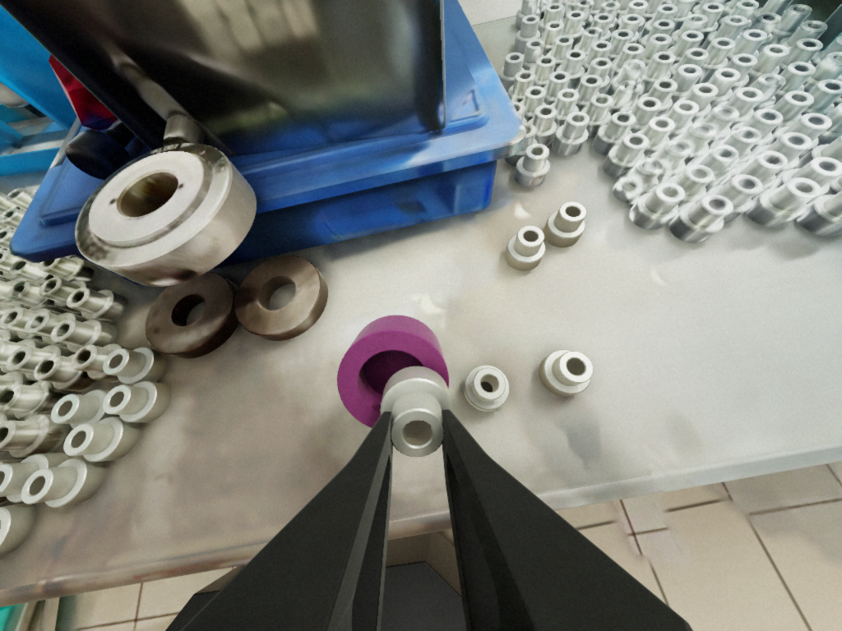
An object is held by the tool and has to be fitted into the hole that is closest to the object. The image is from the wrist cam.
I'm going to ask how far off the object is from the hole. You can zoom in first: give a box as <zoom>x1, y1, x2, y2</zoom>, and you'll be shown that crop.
<zoom>310, 280, 540, 510</zoom>
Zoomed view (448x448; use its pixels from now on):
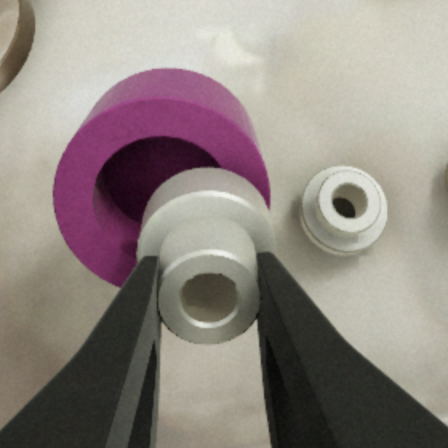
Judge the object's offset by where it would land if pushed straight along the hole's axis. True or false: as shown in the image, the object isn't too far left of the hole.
True
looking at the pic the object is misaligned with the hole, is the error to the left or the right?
to the right
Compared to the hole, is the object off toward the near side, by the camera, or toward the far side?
Toward the far side, 5 mm.
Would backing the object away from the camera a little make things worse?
Yes
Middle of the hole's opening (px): (162, 201)
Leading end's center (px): (206, 227)
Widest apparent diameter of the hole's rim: 139 px
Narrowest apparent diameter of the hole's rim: 127 px
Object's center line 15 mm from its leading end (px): (207, 265)
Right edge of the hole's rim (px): (231, 205)
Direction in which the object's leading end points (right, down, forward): [-0.04, -0.22, 0.97]
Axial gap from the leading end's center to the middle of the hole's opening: 2 mm
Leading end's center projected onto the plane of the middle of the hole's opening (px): (206, 222)
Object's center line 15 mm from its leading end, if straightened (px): (207, 265)
